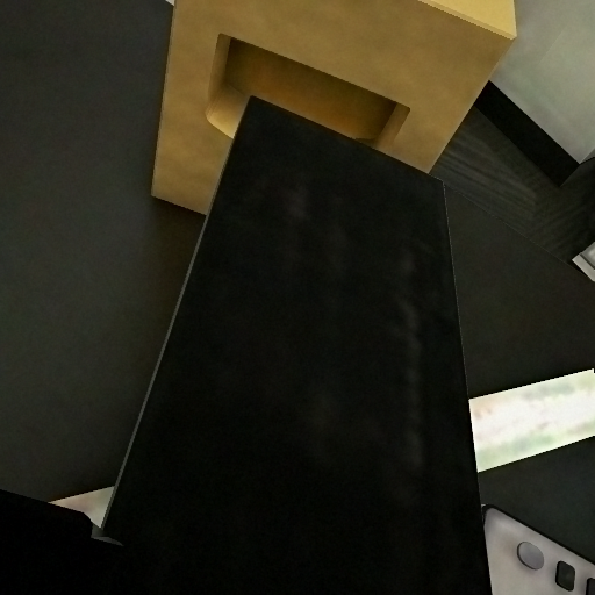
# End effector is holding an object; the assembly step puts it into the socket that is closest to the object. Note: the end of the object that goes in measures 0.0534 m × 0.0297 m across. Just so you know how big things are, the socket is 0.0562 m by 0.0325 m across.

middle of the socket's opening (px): (300, 117)
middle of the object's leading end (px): (326, 181)
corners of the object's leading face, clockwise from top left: (251, 91), (445, 178), (388, 254), (215, 184)
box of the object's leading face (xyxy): [215, 91, 445, 254]
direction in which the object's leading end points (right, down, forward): [0.11, -0.72, 0.69]
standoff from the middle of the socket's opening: 26.3 mm
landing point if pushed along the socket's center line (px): (341, 123)
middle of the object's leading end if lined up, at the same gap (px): (281, 174)
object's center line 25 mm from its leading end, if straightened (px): (309, 249)
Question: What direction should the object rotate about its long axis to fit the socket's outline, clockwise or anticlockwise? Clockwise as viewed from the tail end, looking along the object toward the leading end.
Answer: anticlockwise
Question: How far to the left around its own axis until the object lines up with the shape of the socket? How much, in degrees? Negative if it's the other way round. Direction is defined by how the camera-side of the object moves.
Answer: 5
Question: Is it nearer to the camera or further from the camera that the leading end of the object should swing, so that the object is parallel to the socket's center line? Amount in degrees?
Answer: 6 degrees nearer
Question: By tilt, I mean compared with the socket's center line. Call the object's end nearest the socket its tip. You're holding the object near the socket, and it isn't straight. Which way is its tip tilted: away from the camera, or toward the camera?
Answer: away
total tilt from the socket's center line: 7 degrees
